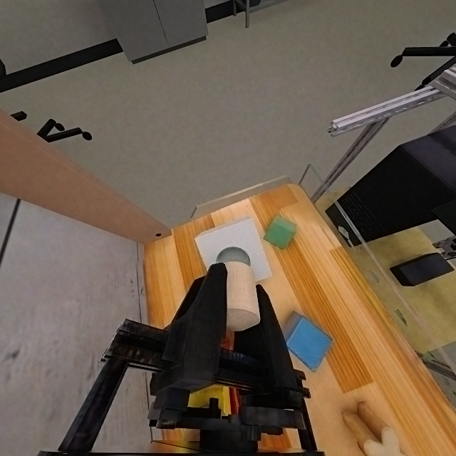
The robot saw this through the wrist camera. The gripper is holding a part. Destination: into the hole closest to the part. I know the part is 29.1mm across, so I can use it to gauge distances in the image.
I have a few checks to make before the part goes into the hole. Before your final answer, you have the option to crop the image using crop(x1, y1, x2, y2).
crop(190, 220, 300, 330)
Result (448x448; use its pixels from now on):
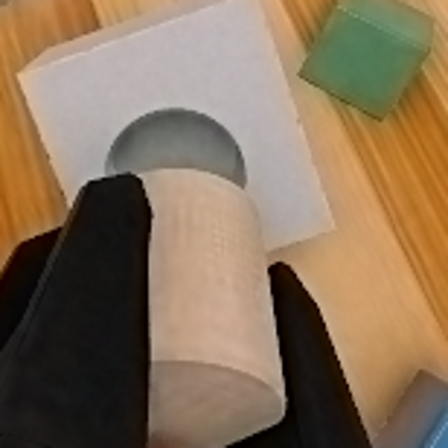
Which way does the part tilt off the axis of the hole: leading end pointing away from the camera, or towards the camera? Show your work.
If it were straight, the part would be seen about 26° from end-on
It's seen about 53° from end-on
Its rear end leans 53 - 26 = 27° away from the camera, so its leading end points towards the camera
Answer: Towards
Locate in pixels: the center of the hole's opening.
(174, 177)
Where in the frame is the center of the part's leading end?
(176, 222)
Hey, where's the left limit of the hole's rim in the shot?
(103, 180)
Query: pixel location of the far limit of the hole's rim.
(177, 244)
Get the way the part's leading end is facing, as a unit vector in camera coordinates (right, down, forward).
[0.03, -0.58, 0.81]
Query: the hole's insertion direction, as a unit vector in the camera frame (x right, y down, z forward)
[0.02, -0.13, 0.99]
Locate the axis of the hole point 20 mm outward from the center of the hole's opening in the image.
(176, 220)
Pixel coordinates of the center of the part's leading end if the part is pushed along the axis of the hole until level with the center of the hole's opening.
(174, 178)
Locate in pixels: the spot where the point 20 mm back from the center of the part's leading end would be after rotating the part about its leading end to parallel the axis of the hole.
(178, 287)
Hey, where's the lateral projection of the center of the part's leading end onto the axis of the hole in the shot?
(176, 221)
